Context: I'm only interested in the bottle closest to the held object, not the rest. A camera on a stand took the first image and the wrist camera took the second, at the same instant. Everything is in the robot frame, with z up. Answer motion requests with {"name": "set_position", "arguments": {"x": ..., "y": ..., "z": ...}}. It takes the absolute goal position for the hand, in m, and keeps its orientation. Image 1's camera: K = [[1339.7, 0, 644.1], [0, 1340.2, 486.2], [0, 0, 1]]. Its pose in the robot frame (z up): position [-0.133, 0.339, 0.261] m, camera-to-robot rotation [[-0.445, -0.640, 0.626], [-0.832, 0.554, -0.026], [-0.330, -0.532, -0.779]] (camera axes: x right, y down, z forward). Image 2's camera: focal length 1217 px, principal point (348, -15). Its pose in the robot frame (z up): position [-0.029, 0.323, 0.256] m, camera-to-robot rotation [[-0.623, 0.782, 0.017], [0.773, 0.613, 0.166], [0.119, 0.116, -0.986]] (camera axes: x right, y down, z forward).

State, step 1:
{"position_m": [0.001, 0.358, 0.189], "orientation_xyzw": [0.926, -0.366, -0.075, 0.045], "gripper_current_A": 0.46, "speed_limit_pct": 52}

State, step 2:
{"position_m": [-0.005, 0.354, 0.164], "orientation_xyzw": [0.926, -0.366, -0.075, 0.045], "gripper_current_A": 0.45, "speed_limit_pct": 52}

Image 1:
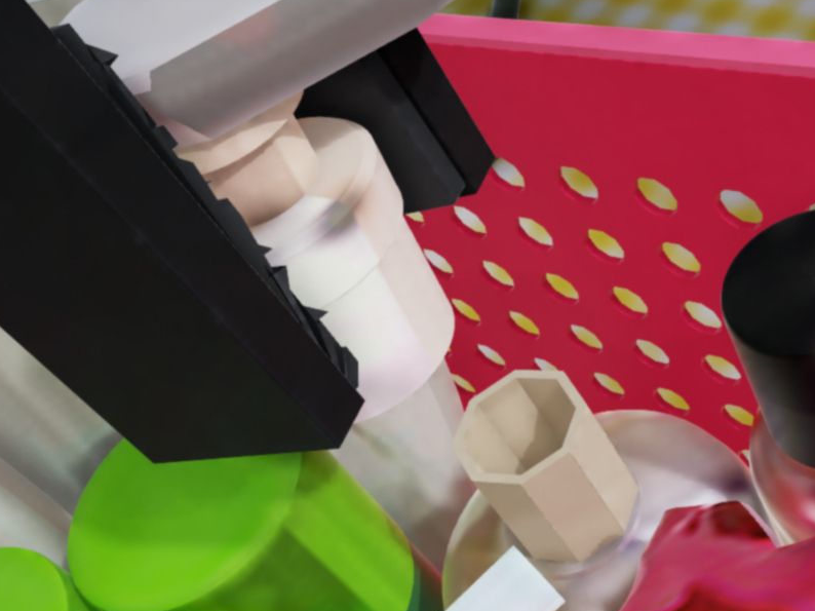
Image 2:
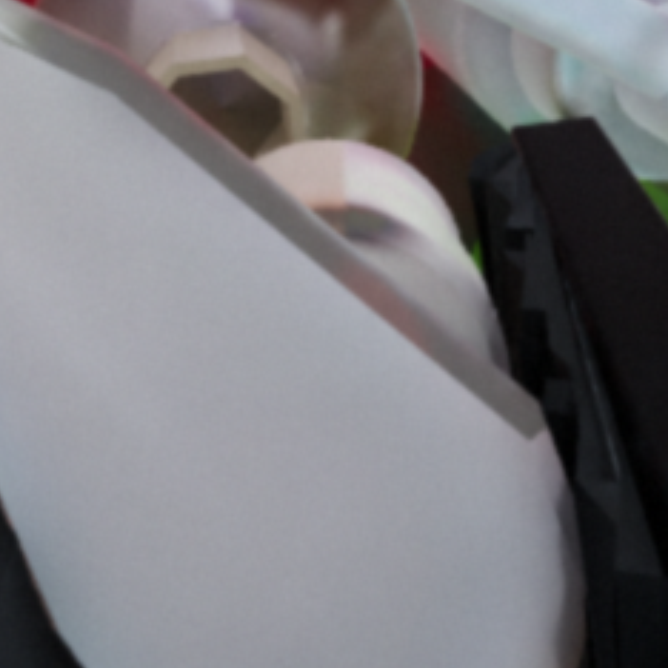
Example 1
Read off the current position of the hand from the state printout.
[-0.005, 0.354, 0.164]

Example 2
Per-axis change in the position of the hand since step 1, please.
[-0.006, -0.004, -0.025]

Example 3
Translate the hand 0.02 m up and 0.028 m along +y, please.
{"name": "set_position", "arguments": {"x": -0.005, "y": 0.382, "z": 0.184}}

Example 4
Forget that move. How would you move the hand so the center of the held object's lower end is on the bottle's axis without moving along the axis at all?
{"name": "set_position", "arguments": {"x": -0.003, "y": 0.344, "z": 0.164}}
